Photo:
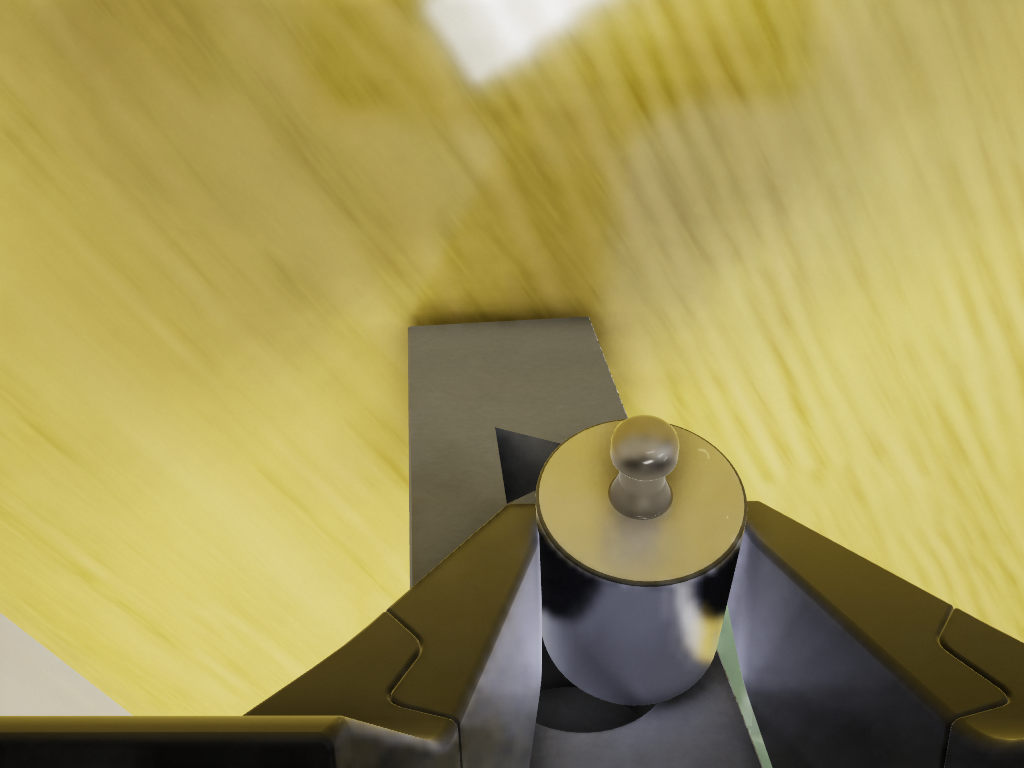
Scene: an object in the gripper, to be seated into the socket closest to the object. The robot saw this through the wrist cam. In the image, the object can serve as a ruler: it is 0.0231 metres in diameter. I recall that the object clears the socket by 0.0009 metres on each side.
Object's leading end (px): (628, 621)
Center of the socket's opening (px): (577, 650)
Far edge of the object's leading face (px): (631, 548)
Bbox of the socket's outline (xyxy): [482, 582, 674, 732]
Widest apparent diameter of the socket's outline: 192 px
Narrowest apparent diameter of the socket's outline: 150 px
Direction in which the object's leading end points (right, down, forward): [0.04, 0.71, 0.70]
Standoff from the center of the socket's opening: 3 mm
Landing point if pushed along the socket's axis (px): (627, 635)
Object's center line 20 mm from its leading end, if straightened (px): (639, 503)
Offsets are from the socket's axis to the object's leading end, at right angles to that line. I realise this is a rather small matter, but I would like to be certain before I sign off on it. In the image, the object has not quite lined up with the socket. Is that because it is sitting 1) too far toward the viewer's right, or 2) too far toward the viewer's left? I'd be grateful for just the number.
1
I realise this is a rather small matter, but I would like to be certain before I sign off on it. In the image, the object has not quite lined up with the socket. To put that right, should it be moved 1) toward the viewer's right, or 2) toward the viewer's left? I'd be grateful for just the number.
2
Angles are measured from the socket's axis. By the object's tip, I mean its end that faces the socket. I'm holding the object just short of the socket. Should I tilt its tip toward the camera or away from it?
Toward the camera.
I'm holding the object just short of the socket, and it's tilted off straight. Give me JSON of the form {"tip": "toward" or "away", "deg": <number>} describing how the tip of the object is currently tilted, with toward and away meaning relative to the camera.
{"tip": "away", "deg": 13}
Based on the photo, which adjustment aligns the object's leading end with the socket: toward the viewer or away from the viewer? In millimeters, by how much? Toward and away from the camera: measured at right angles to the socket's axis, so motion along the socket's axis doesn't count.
3 mm toward
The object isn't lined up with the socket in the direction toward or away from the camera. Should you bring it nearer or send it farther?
Nearer
